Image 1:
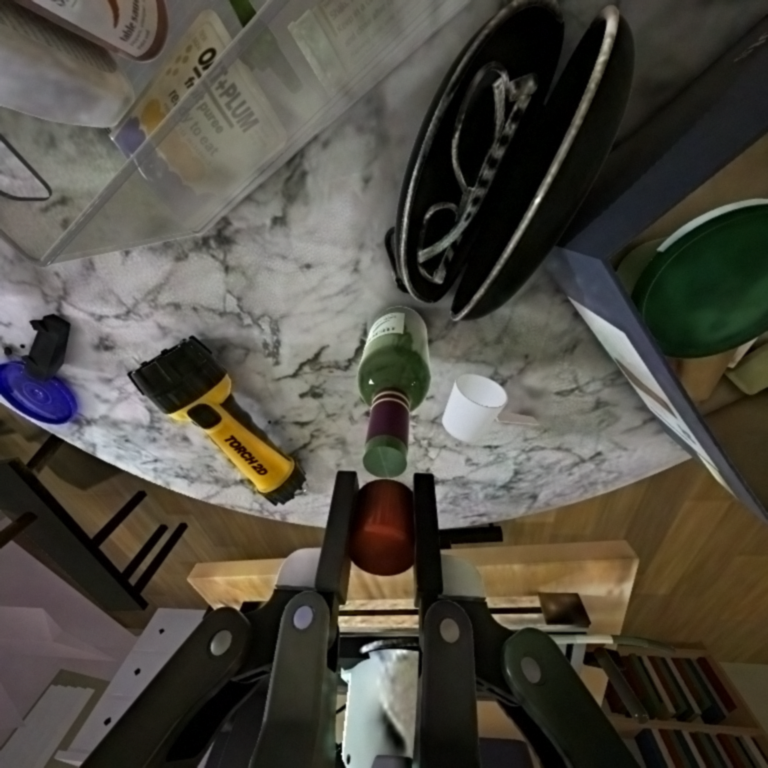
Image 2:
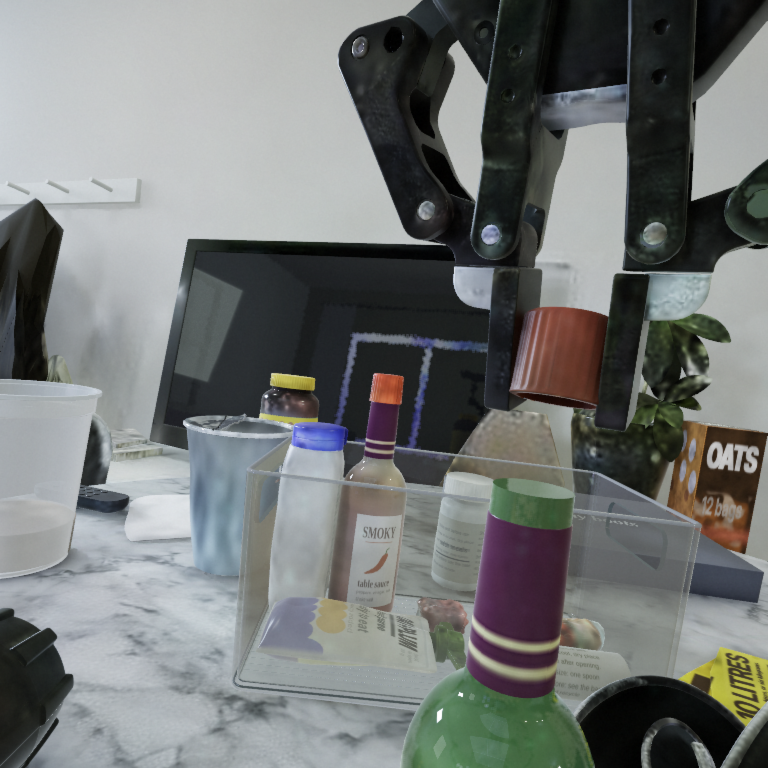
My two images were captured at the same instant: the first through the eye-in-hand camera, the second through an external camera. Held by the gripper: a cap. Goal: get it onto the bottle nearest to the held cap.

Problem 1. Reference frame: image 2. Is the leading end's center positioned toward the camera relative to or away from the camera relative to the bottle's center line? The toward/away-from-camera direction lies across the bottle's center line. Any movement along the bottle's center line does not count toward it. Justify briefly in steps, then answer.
Image 2: leading end at (555, 401), bottle at (533, 487)
Image 1: leading end at (386, 502), bottle at (384, 463)
Let g be the gap along the axis, d the offset away from image 2's camera, and s the offset to the right in image 2
s ≈ 2.7 mm
In image 2 it looks 22.5 mm out along the axis: 0.98 g + 0.19 d = 22.5
In image 1 it looks 14.8 mm out along the axis: 0.72 g - 0.66 d - 0.21 s = 14.8
Solving: g = 22.7 mm, d = 1.5 mm
So: Away

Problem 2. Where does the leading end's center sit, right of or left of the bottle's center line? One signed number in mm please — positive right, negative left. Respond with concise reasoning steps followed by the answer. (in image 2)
Leading end at (555, 401), bottle at (533, 487)
Gap along the axis ≈ 22.6 mm
Pushed straight on, it lands at (544, 488)
Its miss has a component of 11.1 px right
Scale that way ≈ 4.08 px/mm
Offset = 11.1 / 4.08 = 2.7 mm
So: 2.7

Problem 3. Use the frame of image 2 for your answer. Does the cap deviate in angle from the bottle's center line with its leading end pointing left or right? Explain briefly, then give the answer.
Leading end at (555, 401)
20 mm back along its center line: (569, 325)
If it were straight, that would be at (565, 323)
The difference has a component of 4.4 px right
At about 4.1 px/mm, that's 4.4 / 4.1 = 1.1 mm
Its rear end leans asin(1.1 / 20) = 3° that way, so its leading end points left
So: Left

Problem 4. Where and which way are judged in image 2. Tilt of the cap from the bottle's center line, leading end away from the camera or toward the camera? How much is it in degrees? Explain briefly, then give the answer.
If it were straight, the cap would be seen about 88° from end-on
It's seen about 96° from end-on
Its rear end leans 96 - 88 = 8° away from the camera, so its leading end points toward the camera
So: 8 deg toward

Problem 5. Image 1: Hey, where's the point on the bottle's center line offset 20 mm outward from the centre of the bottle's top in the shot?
(380, 499)

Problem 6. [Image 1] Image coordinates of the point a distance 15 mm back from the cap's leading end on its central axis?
(383, 535)

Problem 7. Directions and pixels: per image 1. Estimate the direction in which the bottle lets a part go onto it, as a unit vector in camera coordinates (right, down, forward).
[0.08, -0.51, 0.85]

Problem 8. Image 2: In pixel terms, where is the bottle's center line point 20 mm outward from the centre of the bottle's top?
(543, 410)

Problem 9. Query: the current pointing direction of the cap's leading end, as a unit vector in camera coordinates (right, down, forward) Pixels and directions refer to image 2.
[-0.21, 0.98, -0.08]

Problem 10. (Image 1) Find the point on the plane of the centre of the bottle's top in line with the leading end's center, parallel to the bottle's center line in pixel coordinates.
(389, 460)
